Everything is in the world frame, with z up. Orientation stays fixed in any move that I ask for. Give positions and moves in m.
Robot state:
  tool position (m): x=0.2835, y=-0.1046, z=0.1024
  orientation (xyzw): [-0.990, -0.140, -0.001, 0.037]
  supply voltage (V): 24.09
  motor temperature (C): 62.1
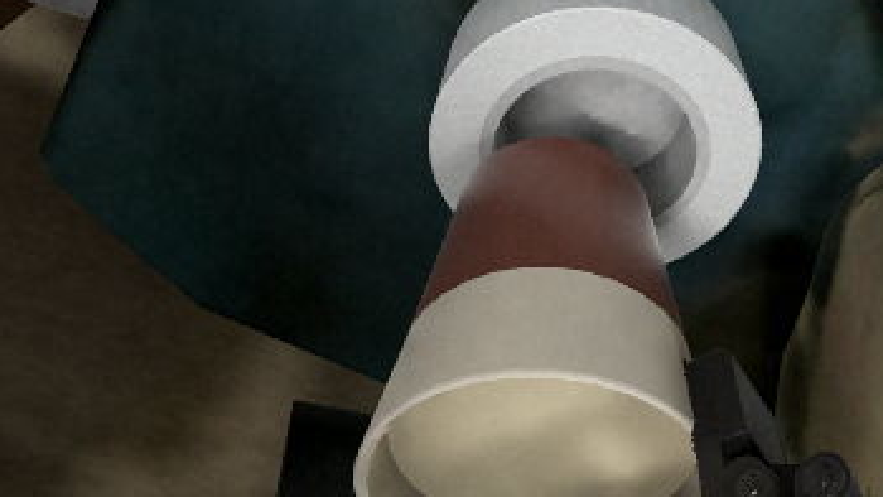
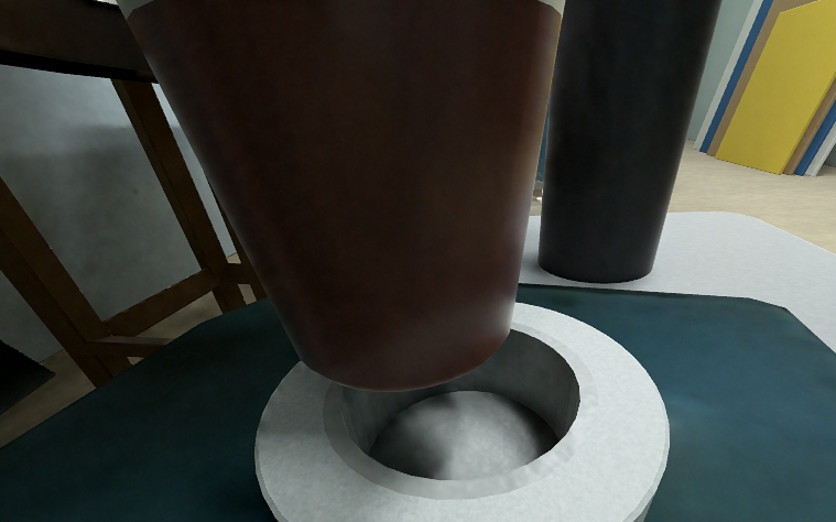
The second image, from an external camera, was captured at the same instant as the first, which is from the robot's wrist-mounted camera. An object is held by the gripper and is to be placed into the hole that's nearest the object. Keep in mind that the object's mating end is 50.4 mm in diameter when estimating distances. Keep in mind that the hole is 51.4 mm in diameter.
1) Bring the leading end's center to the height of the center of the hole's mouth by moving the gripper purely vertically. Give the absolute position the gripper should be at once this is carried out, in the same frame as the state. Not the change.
x=0.2835, y=-0.1046, z=0.0928
